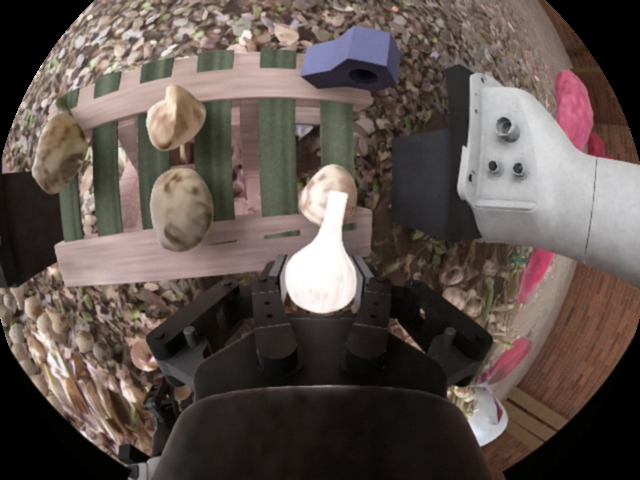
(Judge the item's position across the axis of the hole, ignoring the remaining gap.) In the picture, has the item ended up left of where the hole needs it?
Yes
